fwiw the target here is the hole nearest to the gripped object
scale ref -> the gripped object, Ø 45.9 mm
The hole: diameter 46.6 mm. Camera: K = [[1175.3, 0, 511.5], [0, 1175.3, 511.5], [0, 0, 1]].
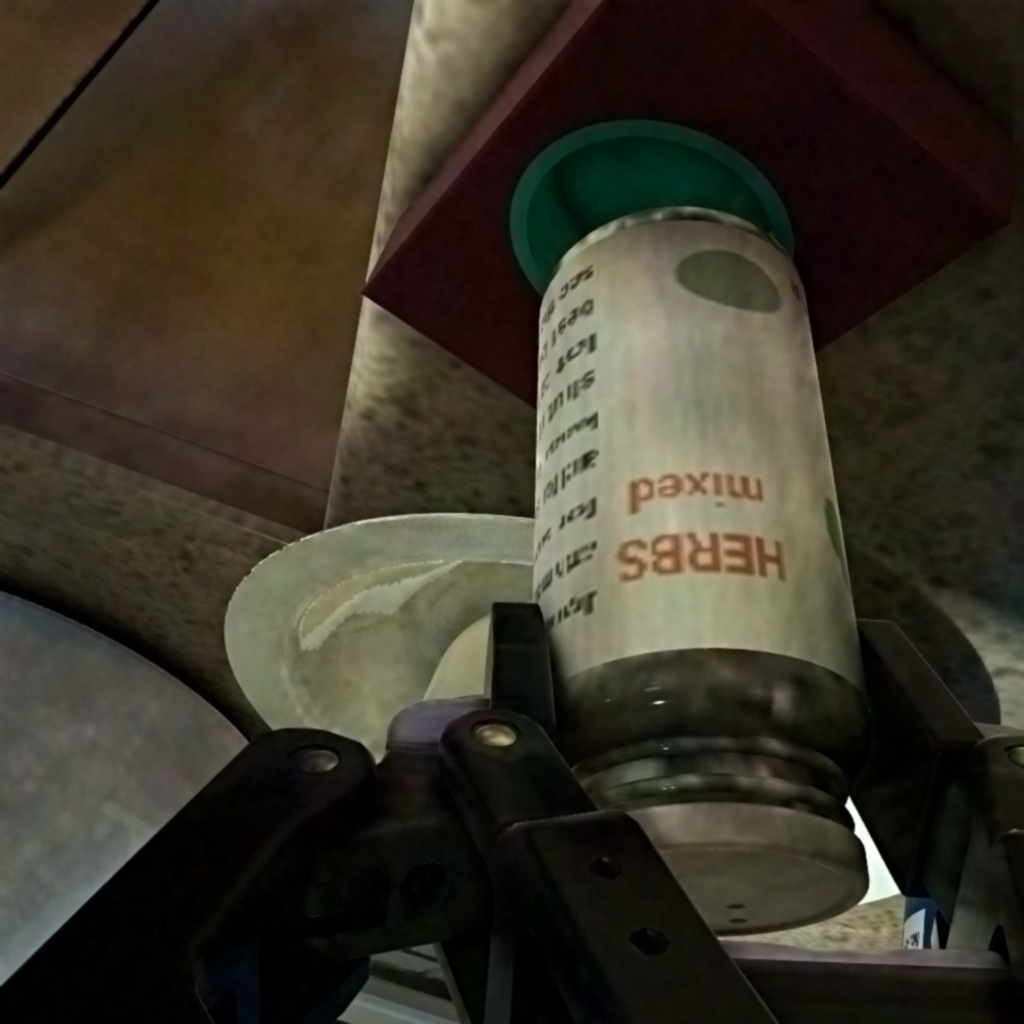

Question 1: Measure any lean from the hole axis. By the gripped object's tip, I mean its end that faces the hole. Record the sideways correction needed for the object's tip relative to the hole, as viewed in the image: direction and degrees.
Right, 14°
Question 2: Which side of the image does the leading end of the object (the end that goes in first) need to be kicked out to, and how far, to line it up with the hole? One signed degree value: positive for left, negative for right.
-14°
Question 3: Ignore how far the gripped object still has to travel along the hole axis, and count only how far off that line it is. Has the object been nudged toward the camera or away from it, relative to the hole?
Toward it
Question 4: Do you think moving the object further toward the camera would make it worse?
Yes
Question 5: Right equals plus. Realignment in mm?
-6.4 mm
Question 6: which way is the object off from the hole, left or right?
right
